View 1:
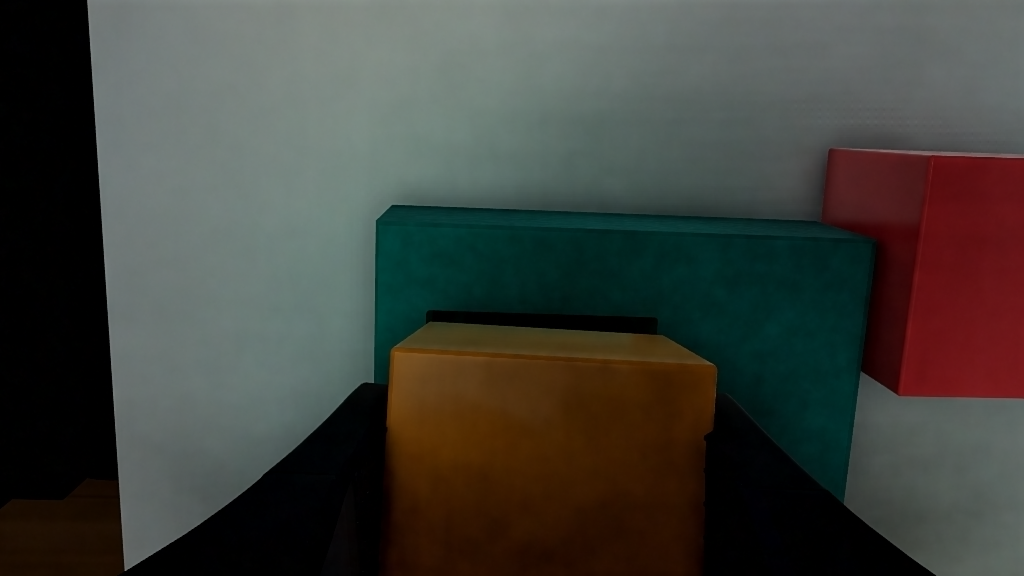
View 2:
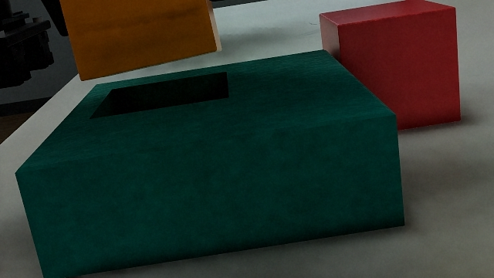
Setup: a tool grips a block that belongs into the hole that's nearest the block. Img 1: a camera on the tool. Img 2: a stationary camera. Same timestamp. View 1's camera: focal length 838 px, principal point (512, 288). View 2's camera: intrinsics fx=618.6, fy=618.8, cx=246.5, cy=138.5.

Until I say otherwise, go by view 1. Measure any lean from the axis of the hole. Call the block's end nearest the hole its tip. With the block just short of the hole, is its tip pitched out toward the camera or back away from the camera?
Back away from the camera
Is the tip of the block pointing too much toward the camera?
No
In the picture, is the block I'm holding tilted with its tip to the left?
No
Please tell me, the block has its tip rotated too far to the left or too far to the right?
Too far to the right.
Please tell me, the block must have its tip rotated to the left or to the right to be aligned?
To the left.
